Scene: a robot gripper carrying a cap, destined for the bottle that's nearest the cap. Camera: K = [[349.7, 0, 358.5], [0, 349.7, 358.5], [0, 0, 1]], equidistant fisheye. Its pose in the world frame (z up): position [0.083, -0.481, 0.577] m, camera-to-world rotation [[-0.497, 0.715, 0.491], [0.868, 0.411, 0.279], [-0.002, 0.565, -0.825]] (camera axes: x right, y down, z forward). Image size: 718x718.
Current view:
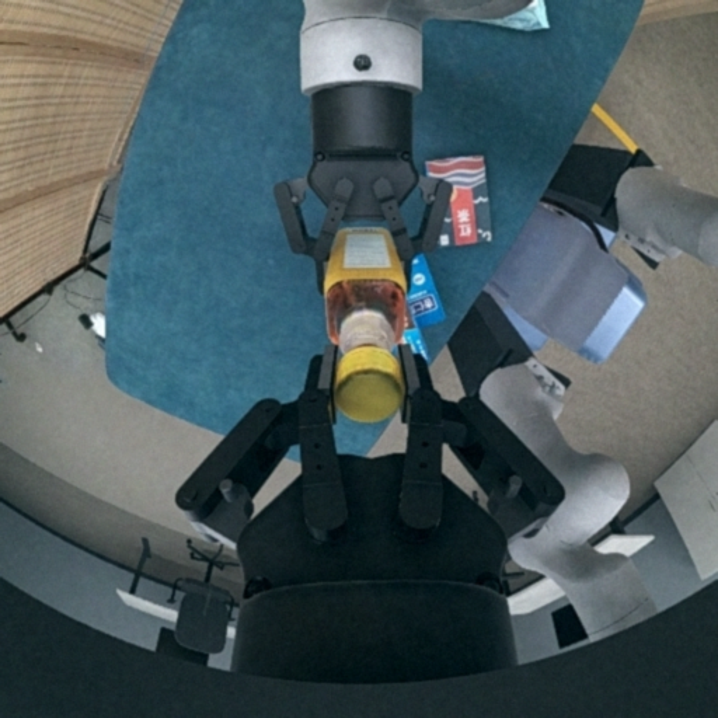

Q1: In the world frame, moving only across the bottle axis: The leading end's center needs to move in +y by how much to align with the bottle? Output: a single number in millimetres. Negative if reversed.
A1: 3.5
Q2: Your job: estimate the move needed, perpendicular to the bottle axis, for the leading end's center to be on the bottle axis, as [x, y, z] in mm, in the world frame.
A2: [5.8, 3.5, 0.0]
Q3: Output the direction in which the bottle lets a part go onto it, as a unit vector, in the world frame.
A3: [0.00, 0.00, -1.00]
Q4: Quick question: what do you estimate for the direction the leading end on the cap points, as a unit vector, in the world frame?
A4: [-0.01, 0.00, -1.00]
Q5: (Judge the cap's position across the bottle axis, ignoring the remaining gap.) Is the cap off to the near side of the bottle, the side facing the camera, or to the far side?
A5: near
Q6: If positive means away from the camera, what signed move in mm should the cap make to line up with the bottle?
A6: +6.8 mm
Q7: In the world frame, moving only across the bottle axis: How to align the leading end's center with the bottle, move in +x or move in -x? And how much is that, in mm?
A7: 5.8 mm +x
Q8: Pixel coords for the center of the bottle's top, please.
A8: [367, 360]
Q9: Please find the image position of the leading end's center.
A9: [368, 371]
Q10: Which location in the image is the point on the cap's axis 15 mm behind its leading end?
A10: [368, 391]
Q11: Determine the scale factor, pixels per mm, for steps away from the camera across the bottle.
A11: 1.5
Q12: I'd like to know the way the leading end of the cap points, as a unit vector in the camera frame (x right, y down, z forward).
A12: [0.00, -0.57, 0.82]
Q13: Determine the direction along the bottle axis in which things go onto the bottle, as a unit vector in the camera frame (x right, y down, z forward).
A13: [0.00, -0.57, 0.83]
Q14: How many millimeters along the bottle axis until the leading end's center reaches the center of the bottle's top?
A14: 19.8 mm
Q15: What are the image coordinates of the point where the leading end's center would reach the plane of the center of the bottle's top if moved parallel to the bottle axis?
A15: [367, 349]
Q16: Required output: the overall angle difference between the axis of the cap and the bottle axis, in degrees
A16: 1
